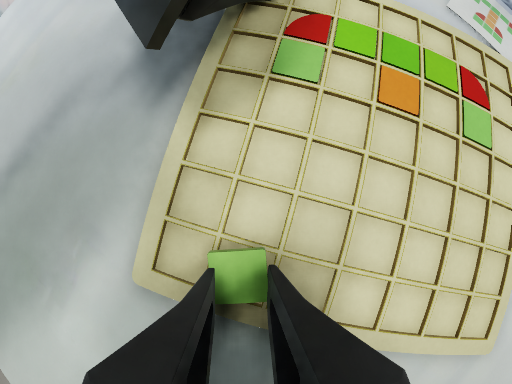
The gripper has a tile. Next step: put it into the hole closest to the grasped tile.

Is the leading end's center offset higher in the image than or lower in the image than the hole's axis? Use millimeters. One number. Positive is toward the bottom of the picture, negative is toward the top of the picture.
0.2
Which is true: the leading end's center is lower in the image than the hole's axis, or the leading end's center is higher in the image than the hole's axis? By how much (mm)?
0.2 mm lower
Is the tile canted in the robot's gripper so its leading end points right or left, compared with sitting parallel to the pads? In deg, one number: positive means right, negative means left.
4
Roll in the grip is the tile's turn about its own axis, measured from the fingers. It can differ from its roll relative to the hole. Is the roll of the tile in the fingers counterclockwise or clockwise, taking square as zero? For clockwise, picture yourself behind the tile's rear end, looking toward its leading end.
Counterclockwise
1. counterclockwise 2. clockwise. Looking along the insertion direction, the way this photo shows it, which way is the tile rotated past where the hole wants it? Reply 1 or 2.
1
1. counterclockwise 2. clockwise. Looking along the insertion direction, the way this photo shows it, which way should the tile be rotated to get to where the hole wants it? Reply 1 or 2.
2
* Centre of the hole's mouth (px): (240, 272)
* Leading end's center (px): (239, 275)
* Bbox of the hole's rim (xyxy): [206, 238, 276, 306]
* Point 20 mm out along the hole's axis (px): (234, 281)
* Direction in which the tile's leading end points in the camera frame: [0.01, -0.07, 1.00]
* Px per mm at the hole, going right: 2.2
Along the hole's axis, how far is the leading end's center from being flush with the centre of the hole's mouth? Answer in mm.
Can't tell exactly from nearly end-on: about 2 to 15 mm. A look from the side would help.
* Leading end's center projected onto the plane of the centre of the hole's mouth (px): (240, 273)
